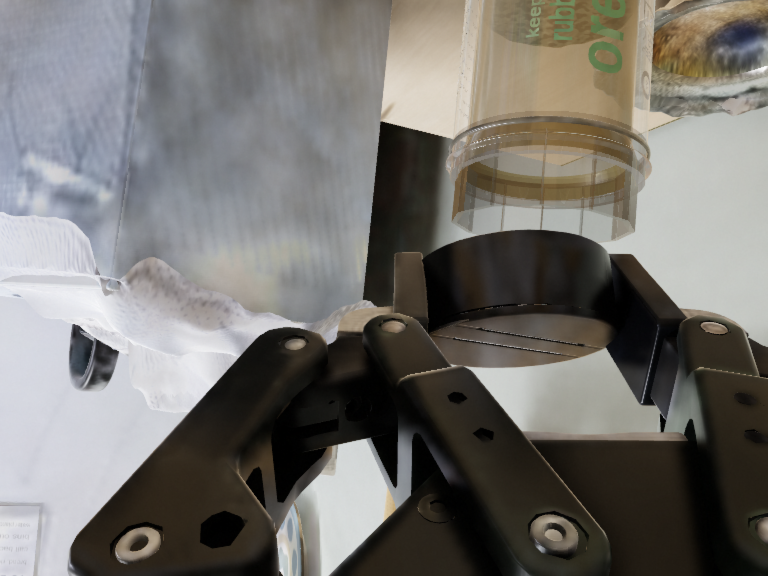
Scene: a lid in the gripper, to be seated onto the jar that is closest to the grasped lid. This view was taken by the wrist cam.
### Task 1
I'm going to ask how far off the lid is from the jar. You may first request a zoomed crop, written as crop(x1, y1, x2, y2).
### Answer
crop(270, 50, 720, 500)
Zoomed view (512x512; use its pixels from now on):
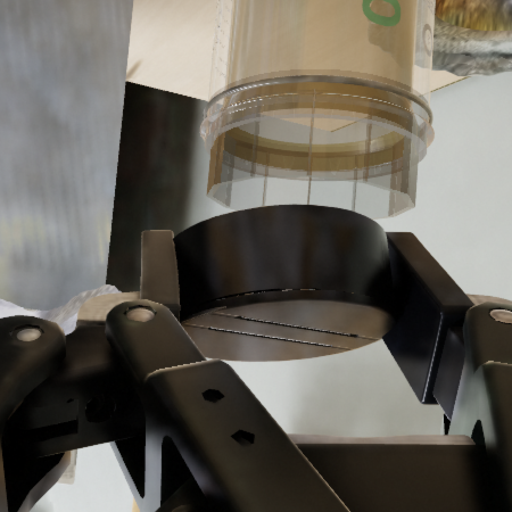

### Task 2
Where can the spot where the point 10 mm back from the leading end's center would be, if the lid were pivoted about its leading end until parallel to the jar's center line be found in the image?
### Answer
(268, 295)

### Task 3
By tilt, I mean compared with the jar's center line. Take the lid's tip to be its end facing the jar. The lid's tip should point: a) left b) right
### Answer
b

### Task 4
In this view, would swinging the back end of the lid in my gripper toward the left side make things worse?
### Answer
No

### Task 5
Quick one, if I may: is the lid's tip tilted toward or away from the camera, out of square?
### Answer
Away

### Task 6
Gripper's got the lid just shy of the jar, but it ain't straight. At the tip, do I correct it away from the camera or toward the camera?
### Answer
Toward

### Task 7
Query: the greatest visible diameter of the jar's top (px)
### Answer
208

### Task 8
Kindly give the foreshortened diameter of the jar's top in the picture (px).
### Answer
46

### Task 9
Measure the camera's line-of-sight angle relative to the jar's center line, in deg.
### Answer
77

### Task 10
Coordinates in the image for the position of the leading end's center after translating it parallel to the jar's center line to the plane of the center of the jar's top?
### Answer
(275, 209)

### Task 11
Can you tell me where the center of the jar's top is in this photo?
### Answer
(307, 201)

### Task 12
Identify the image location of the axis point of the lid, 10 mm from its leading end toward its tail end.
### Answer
(275, 293)

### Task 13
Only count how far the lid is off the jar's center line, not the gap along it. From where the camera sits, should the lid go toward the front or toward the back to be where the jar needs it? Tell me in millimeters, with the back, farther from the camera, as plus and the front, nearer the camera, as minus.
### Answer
-9.1 mm

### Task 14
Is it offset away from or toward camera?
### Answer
Away

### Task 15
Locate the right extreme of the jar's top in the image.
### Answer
(414, 208)

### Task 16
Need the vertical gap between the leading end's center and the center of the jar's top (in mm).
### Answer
10.1

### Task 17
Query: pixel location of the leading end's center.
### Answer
(271, 252)

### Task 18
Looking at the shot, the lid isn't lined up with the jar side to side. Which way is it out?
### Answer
Left

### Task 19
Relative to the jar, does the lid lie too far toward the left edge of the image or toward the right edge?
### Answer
It lies too far toward the left edge.
